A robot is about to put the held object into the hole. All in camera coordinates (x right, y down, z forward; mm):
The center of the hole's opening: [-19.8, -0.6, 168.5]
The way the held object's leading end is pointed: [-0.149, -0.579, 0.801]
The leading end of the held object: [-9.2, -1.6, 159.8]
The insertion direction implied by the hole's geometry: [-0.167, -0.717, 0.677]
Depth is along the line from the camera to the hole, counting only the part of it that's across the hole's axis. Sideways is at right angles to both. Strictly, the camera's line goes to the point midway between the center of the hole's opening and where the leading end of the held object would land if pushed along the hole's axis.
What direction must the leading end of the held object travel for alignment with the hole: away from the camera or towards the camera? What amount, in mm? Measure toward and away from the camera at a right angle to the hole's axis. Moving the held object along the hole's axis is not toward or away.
Away, 6.7 mm
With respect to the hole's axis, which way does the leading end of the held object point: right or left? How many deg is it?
0°
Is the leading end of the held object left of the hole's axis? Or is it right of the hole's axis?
Right
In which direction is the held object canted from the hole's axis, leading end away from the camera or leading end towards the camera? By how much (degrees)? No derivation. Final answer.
Away, 11°
